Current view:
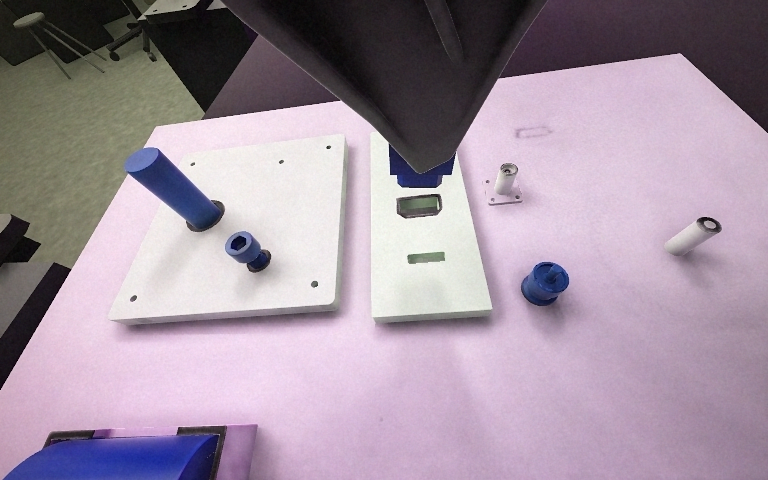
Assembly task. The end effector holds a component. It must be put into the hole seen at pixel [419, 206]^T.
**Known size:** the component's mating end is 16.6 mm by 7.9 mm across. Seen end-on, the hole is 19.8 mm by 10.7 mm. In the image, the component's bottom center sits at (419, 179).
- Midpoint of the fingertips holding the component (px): (431, 148)
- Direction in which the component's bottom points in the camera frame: [0.06, 0.52, 0.85]
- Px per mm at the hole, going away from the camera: 1.6
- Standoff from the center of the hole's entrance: 33.9 mm

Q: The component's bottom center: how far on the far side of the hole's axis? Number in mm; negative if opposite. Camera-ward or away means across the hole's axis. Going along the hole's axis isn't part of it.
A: -13.6

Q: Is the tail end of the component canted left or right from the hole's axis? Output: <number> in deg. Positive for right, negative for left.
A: +4

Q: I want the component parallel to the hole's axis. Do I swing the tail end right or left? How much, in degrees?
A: Left, 4°

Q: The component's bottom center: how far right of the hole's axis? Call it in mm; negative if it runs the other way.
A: +0.4
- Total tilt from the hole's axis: 4°
